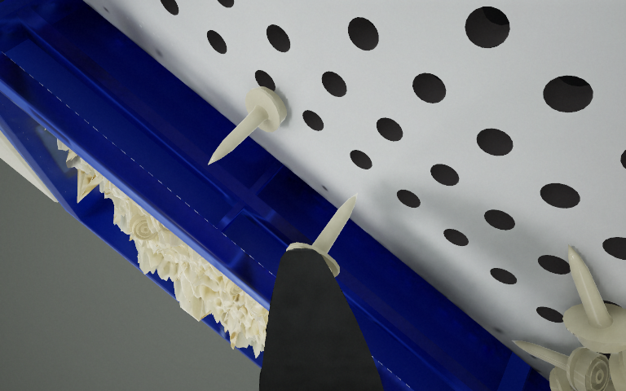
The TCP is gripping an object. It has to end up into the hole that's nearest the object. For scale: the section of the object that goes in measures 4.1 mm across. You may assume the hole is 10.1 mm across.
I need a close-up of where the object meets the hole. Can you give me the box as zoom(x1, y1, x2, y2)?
zoom(270, 140, 410, 280)
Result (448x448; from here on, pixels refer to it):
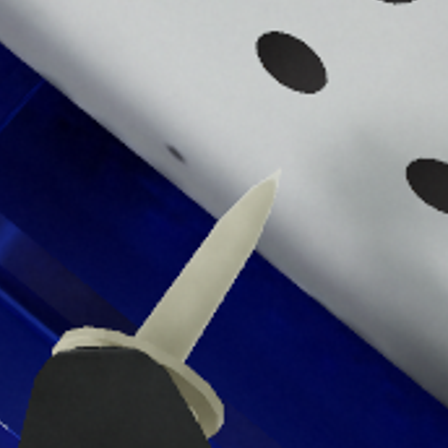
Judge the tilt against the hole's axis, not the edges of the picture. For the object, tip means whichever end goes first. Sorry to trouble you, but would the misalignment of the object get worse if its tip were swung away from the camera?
Yes
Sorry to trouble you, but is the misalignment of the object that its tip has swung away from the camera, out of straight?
Yes
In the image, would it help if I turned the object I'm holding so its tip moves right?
Yes
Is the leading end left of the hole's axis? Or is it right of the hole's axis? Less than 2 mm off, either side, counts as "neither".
Right
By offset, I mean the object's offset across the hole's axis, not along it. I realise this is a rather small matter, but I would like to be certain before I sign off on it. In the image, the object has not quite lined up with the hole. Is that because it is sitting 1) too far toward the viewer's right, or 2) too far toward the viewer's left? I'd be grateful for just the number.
1
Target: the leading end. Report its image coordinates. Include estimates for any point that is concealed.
[281, 167]
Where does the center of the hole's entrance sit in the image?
[291, 62]
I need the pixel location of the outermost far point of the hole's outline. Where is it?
[277, 81]
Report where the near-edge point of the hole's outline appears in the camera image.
[305, 42]
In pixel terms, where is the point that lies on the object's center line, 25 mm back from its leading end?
[174, 327]
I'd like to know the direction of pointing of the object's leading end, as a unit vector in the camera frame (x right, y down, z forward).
[0.52, -0.71, 0.48]
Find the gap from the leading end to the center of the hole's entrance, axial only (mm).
13 mm
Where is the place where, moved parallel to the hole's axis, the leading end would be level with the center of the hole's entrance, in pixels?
[336, 92]
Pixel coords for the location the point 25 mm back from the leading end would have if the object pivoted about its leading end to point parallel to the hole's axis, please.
[165, 324]
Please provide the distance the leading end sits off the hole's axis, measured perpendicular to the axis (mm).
7 mm
